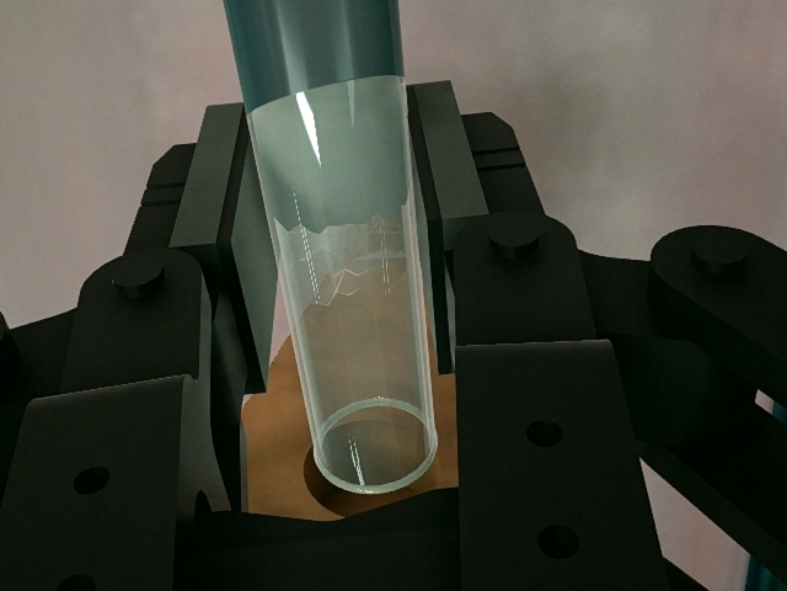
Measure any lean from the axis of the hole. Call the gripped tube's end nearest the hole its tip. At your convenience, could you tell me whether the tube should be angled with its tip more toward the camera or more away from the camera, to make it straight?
Toward
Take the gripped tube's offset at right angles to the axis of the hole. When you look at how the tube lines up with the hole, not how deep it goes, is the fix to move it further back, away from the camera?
Yes
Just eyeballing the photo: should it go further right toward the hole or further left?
It should go further left.
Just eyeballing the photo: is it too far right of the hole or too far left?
It's too far right.
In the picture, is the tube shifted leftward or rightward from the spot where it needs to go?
It's shifted rightward.
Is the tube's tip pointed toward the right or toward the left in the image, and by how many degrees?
Toward the right, 6°
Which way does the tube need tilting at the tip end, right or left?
Left
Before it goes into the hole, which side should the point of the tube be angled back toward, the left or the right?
It should be angled back toward the left.
